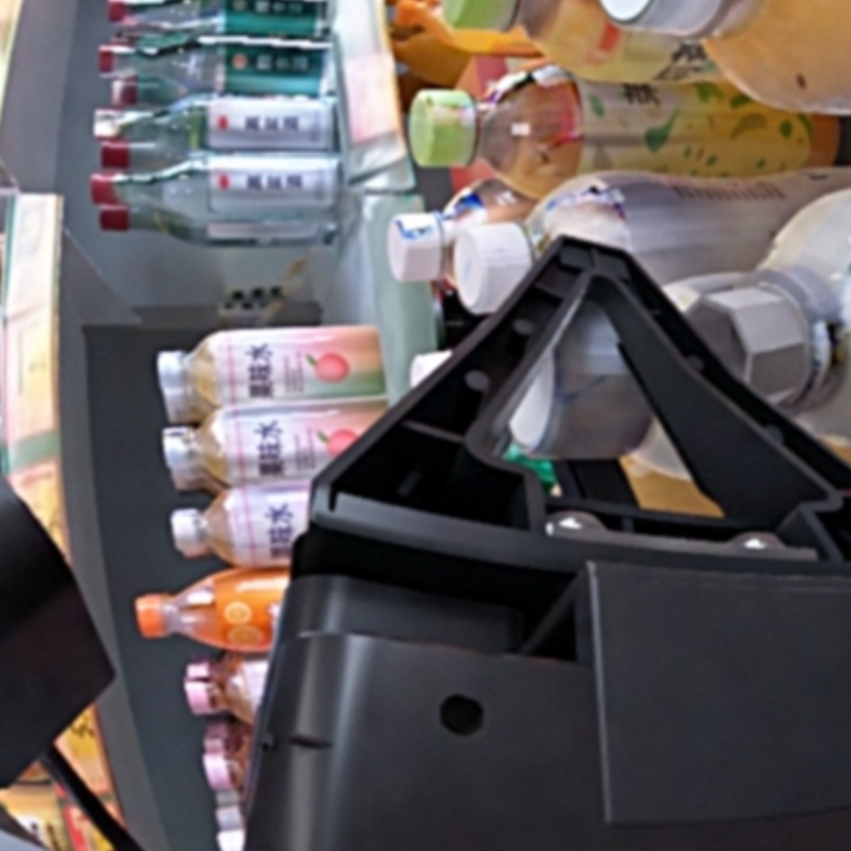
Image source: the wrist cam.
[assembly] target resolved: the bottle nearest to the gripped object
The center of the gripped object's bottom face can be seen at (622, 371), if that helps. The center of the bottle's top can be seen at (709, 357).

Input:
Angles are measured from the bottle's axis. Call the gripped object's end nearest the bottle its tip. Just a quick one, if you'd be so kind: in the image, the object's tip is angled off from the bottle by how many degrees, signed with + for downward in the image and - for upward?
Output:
+9°
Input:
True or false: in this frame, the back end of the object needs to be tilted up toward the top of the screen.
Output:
False
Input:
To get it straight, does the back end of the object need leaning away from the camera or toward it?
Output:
Toward the camera
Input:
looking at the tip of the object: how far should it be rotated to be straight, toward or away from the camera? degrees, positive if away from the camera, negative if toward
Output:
+6°
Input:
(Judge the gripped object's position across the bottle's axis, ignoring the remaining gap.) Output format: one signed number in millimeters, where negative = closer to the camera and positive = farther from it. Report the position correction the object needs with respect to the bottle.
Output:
3.9
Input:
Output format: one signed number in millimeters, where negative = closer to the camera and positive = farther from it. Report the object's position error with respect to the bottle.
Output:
-3.9
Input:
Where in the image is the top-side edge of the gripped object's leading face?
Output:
(620, 287)
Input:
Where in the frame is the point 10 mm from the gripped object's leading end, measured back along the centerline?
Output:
(570, 371)
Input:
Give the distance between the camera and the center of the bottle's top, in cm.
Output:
15.5 cm
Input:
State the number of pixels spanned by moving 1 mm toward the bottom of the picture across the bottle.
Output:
4.9
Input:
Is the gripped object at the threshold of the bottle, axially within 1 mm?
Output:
No
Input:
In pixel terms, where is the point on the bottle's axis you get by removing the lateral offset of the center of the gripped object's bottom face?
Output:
(611, 374)
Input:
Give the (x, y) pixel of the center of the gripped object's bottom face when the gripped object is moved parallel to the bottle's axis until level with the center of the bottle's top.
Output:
(721, 354)
